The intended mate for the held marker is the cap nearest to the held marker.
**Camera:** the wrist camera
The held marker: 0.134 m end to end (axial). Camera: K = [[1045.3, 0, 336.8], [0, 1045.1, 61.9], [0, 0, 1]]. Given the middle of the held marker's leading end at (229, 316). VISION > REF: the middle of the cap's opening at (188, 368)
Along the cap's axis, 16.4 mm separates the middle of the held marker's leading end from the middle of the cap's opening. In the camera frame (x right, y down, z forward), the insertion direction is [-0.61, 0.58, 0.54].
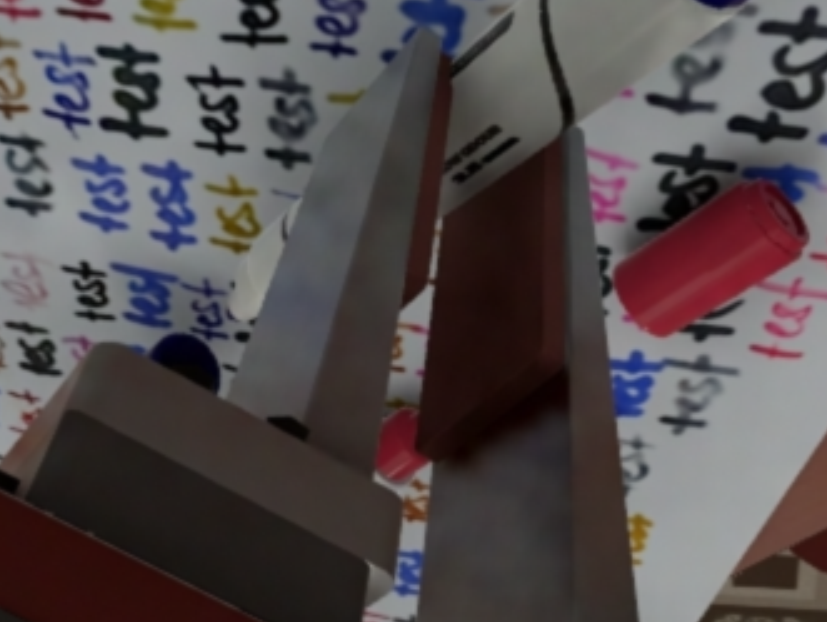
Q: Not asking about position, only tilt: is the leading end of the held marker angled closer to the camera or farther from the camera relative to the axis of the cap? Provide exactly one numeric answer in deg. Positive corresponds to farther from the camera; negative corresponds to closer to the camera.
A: 16
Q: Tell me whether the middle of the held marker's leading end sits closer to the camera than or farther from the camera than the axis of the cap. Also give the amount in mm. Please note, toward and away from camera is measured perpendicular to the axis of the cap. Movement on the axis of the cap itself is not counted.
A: 1.8 mm farther
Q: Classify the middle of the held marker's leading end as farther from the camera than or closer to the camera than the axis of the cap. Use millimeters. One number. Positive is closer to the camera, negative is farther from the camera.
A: -1.8
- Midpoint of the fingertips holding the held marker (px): (450, 139)
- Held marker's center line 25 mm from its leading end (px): (282, 273)
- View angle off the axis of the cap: 41 deg
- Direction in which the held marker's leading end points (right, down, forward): [-0.46, 0.48, 0.75]
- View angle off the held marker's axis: 28 deg
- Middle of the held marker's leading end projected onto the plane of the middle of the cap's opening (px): (185, 352)
